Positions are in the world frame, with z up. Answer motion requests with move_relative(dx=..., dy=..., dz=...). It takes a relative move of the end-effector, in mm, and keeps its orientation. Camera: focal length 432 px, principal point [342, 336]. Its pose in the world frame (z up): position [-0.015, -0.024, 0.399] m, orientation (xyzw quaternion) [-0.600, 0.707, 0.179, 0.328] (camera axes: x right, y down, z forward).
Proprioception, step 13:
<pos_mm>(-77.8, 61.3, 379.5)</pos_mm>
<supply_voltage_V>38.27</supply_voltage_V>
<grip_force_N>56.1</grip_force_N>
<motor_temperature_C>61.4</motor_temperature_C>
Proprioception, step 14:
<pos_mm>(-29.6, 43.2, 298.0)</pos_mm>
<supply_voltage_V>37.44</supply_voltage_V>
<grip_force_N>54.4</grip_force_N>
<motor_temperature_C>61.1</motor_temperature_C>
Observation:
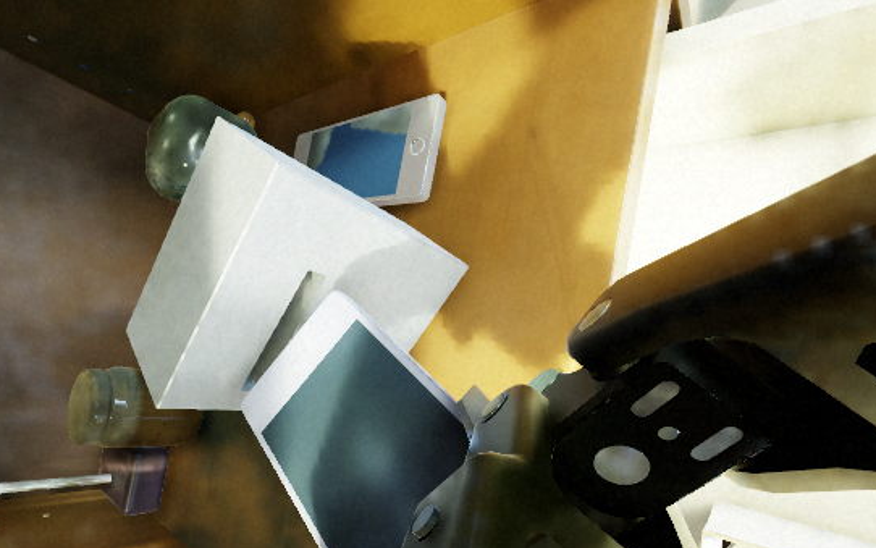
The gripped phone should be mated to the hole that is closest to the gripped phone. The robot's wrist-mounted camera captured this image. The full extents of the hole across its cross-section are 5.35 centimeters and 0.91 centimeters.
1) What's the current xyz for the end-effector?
(-29.6, 43.2, 298.0)
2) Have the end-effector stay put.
move_relative(dx=0.0, dy=0.0, dz=0.0)
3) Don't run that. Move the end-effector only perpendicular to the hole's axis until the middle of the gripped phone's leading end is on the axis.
move_relative(dx=-1.5, dy=1.7, dz=-3.9)
